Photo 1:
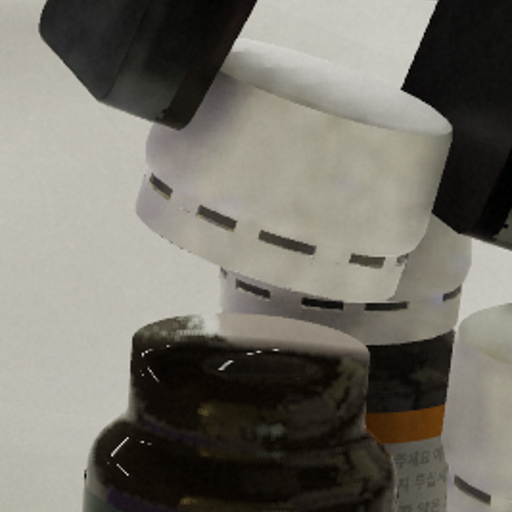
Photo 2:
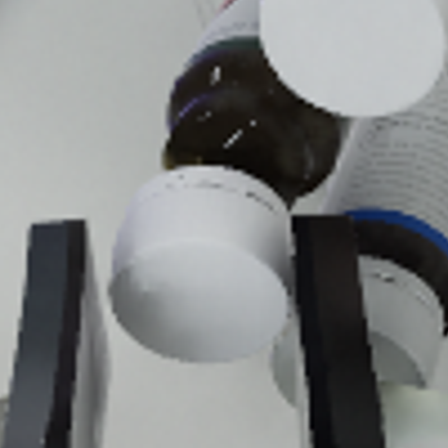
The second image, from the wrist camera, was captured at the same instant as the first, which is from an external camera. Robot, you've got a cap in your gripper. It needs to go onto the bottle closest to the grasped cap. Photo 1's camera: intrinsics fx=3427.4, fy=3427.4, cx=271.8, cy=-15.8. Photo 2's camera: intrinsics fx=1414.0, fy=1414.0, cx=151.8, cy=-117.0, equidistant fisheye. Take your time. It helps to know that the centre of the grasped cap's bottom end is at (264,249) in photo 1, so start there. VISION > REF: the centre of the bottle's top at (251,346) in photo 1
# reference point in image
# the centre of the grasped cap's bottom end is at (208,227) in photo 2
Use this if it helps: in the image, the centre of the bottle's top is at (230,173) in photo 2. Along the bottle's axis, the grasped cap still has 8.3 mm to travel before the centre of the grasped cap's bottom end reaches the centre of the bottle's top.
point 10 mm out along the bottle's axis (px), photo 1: (259,219)
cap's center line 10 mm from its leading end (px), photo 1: (305,125)
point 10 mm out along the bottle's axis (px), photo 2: (205,222)
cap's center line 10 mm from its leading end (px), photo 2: (201,285)
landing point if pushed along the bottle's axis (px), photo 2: (228,187)
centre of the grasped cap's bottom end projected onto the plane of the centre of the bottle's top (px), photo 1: (257,355)
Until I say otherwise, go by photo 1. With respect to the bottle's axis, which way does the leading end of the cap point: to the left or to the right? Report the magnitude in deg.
left, 14°
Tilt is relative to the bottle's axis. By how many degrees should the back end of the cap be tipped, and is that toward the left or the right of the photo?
14°, toward the left.
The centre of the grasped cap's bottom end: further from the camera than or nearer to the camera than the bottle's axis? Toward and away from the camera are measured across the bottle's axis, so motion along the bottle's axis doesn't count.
nearer
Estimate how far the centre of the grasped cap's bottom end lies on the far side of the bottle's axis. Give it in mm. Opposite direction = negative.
-2.3
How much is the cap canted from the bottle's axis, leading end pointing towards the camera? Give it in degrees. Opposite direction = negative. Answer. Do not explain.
1
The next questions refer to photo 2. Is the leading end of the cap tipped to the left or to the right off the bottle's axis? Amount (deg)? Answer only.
left, 14°
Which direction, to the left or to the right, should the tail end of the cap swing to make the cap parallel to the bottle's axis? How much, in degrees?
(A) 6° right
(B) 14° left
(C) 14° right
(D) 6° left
B
